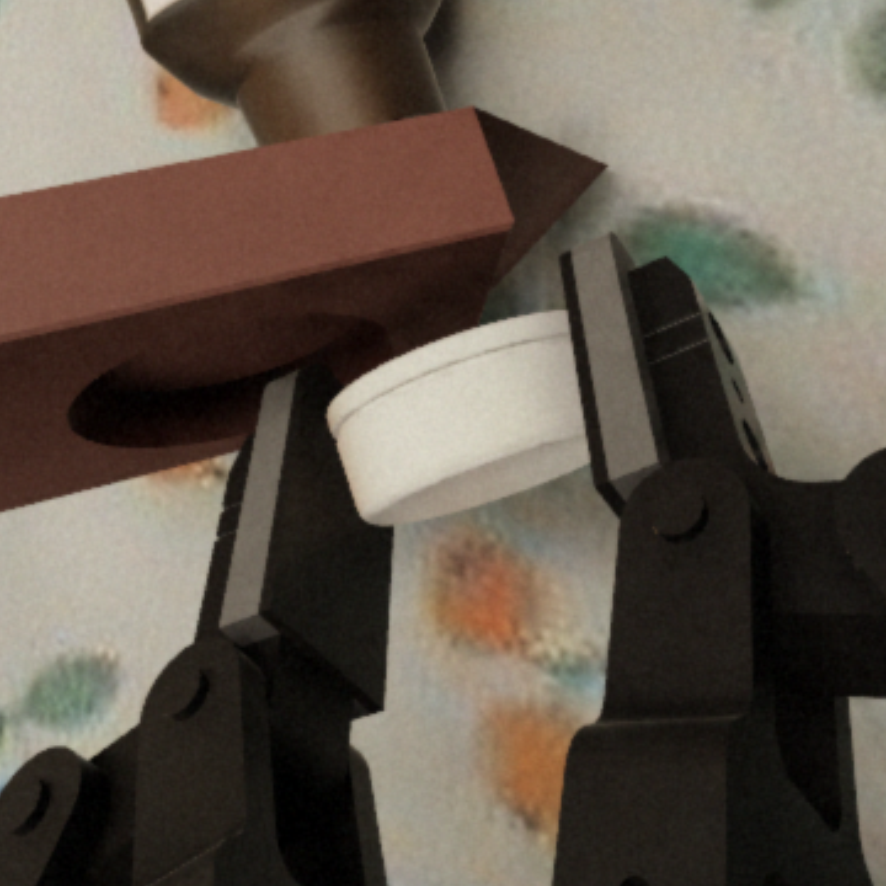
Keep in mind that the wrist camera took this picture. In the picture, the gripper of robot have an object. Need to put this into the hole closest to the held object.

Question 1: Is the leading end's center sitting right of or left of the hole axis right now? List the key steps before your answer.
Leading end at [468, 368], hole at [237, 386]
Gap along the axis ≈ 8.7 mm
Pushed straight in, it lands at [449, 307]
Its miss has a component of 224.8 px right
Scale that way ≈ 7.64 px/mm
Offset = 224.8 / 7.64 = 29.4 mm
Answer: Right
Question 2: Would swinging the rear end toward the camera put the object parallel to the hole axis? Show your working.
Leading end at [468, 368]
10 mm back along its center line: [493, 445]
If it were straight, that would be at [492, 444]
The difference has a component of 1.3 px away from the camera
At about 2.08 px/mm, that's 1.3 / 2.08 = 0.6 mm
Its rear end leans asin(0.6 / 10) = 3° that way, so its leading end points toward the camera
Answer: Yes
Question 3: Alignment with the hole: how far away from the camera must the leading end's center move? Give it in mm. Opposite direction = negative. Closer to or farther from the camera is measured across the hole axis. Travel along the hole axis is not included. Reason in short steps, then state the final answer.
Leading end at [468, 368], hole at [237, 386]
Gap along the axis ≈ 8.7 mm
Pushed straight in, it lands at [449, 307]
Its miss has a component of 18.1 px toward the camera
Scale that way ≈ 2.59 px/mm
Offset = 18.1 / 2.59 = 7.0 mm
Answer: 7.0
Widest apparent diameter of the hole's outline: 336 px
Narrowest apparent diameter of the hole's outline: 110 px
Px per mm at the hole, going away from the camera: 2.6
